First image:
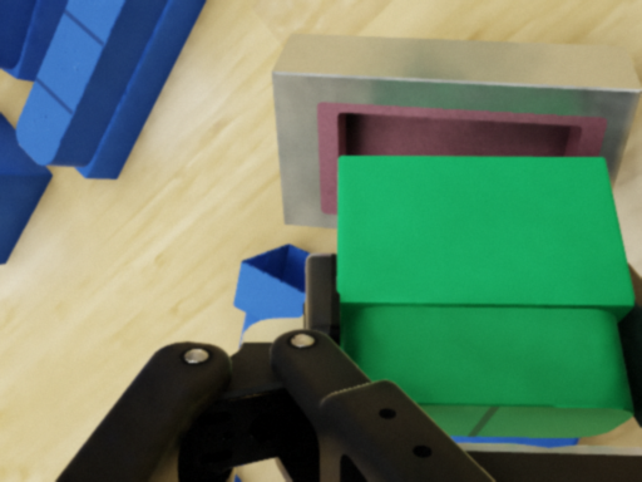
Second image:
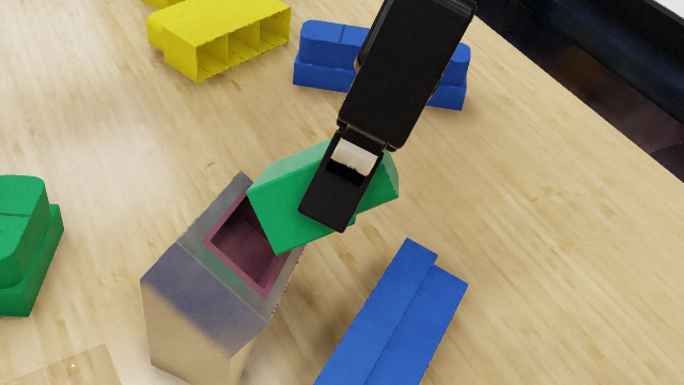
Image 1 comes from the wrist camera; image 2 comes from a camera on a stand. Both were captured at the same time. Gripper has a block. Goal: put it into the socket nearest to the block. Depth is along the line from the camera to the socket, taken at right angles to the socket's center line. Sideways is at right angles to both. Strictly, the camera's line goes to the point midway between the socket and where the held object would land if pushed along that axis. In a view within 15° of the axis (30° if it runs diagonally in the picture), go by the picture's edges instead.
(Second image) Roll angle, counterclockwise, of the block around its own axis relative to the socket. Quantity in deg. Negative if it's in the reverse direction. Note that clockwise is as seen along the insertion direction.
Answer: -3
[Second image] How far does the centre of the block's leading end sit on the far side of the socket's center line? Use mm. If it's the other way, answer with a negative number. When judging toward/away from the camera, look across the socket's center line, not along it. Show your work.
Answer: The second image: leading end at [272, 206], socket at [256, 236]
The first image: leading end at [461, 191], socket at [451, 170]
Let g be the gap along the axis, d the offset away from the second image's camera, and s the offset downward in the second image
s ≈ -4.6 mm
In the second image it looks 15.3 mm out along the axis: 0.88 g + 0.47 d = 15.3
In the first image it looks 2.7 mm across the axis (right is positive): 0.99 d - 0.14 s = 2.7
Solving: g = 16.3 mm, d = 2.1 mm
So: 2.1
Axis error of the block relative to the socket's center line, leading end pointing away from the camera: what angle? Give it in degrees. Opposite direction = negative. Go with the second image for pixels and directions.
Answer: -10
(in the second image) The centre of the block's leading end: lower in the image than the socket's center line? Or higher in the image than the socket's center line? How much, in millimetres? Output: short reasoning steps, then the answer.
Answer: Leading end at [272, 206], socket at [256, 236]
Gap along the axis ≈ 16.2 mm
Pushed straight in, it lands at [251, 228]
Its miss has a component of 9.6 px up in the image
Scale that way ≈ 2.09 px/mm
Offset = 9.6 / 2.09 = 4.6 mm
So: higher, 4.6 mm
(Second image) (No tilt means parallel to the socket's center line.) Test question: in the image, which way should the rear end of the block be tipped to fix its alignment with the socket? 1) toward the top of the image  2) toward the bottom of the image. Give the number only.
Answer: 1
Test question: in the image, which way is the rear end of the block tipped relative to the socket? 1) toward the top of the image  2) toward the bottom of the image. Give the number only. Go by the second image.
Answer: 2
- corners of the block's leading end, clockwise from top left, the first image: [338, 154], [607, 156], [566, 222], [337, 220]
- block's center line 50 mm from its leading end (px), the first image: [478, 383]
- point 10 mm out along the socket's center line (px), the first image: [450, 190]
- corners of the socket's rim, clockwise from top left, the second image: [249, 190], [295, 232], [264, 290], [209, 241]
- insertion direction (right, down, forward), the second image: [-0.67, 0.65, 0.35]
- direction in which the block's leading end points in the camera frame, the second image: [-0.91, 0.38, 0.16]
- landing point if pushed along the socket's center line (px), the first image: [462, 157]
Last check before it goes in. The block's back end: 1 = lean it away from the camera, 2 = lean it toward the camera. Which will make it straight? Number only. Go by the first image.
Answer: 2
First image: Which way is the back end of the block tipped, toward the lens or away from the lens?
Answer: Away from the lens
